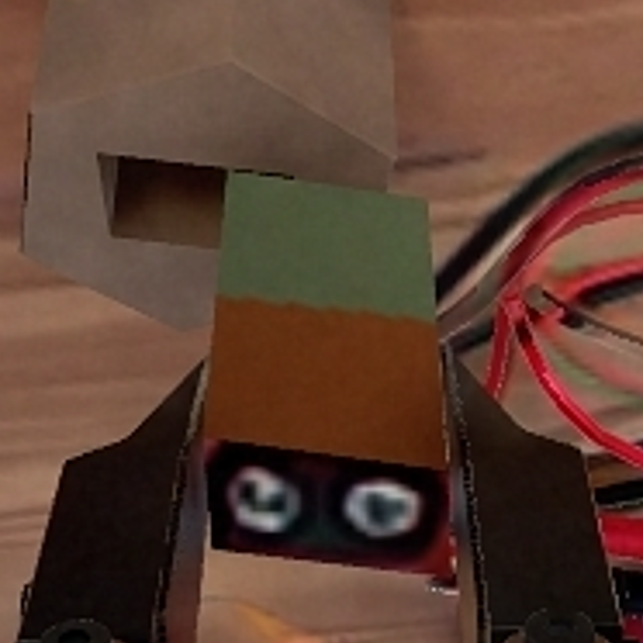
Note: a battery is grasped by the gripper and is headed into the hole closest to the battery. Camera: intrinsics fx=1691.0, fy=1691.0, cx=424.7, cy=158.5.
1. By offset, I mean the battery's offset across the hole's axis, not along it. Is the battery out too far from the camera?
No

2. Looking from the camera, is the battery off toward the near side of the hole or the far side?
Near side

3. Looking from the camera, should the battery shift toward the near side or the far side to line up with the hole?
Far side

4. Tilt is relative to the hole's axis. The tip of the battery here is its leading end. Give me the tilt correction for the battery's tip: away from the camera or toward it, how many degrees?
Toward the camera, 10.6°

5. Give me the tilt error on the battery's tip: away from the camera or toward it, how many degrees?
Away from the camera, 10.6°

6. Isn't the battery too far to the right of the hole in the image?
Yes
